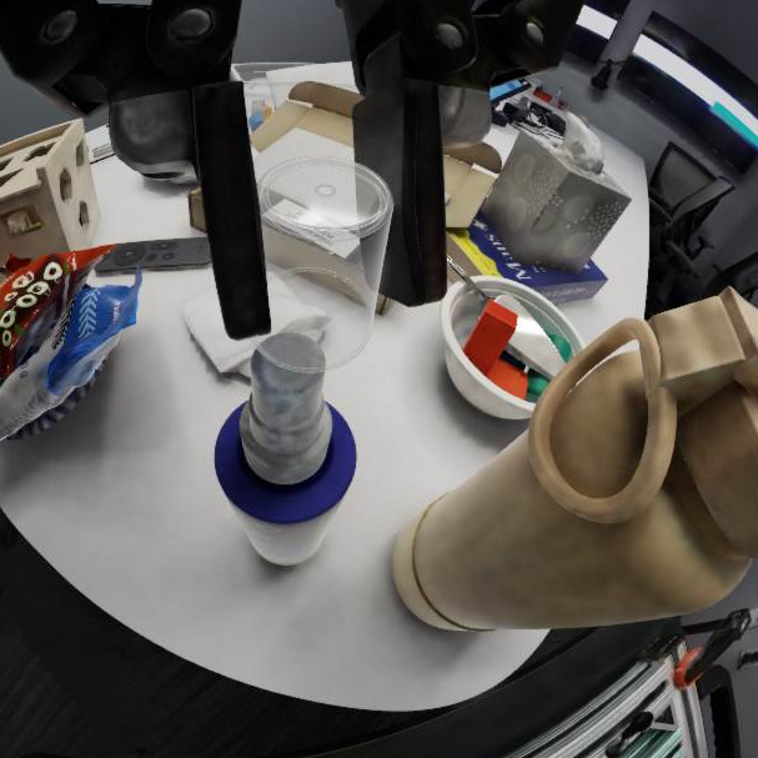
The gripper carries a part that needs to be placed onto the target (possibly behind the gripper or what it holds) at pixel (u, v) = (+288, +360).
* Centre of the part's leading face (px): (310, 316)
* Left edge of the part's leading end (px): (246, 312)
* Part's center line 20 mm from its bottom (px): (317, 250)
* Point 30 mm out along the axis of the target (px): (296, 253)
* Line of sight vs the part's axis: 35 degrees
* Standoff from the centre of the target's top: 10.0 mm
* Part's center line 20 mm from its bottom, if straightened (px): (320, 240)
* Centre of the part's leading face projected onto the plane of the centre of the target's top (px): (306, 345)
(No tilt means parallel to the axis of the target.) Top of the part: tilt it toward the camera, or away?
Away
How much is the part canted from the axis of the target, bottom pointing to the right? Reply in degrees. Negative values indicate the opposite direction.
1
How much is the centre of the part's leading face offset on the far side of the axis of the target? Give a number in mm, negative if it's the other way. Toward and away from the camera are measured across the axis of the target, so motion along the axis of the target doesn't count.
4.6
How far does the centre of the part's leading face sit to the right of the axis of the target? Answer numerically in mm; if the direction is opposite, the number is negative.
4.0
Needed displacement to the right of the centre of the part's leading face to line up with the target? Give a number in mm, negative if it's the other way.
-4.0
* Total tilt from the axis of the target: 8 degrees
